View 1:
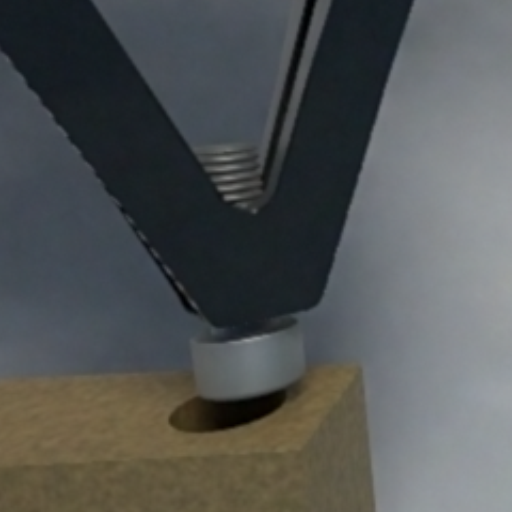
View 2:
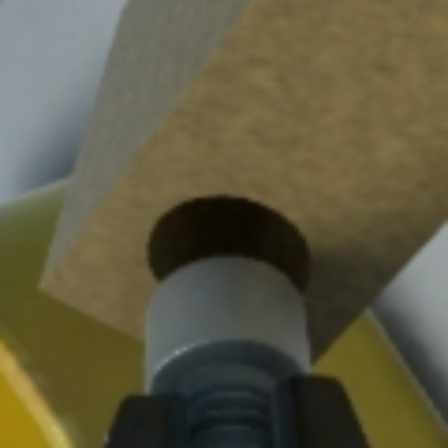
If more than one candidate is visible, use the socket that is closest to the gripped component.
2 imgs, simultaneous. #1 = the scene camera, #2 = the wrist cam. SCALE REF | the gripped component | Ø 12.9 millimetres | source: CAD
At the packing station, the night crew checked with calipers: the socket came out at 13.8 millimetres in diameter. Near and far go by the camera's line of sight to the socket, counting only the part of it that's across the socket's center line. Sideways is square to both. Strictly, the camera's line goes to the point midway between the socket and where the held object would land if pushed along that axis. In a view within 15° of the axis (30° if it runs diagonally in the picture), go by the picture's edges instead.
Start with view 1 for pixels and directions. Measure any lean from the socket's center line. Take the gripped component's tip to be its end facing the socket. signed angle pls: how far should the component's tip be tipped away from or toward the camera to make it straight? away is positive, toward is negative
+8°

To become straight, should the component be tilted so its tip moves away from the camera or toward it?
It should be tilted so its tip moves away from the camera.

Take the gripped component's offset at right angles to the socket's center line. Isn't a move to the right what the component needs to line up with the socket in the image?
No

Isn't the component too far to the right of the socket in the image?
Yes

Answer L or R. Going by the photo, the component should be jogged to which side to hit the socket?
L
